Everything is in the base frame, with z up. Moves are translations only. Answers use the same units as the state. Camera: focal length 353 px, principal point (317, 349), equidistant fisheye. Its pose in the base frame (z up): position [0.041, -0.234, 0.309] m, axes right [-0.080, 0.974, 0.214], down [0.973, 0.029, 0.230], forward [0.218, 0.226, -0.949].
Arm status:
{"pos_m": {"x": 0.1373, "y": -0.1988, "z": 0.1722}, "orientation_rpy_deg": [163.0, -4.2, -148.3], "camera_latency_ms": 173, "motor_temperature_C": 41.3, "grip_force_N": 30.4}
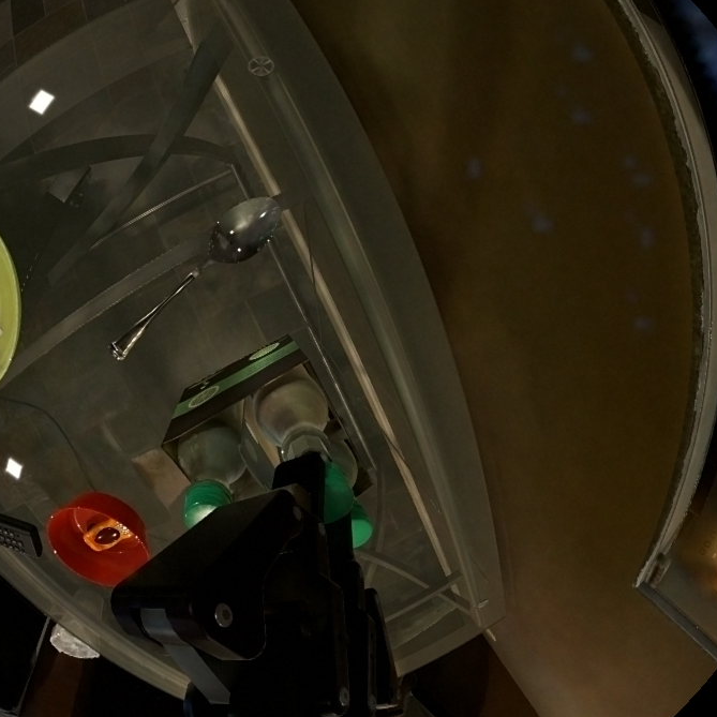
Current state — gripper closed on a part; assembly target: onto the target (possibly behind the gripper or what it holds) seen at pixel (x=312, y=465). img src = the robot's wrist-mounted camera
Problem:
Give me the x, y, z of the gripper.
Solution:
{"x": 0.1373, "y": -0.1988, "z": 0.1722}
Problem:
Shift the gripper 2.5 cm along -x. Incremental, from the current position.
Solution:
{"x": -0.0250, "y": 0.0000, "z": 0.0000}
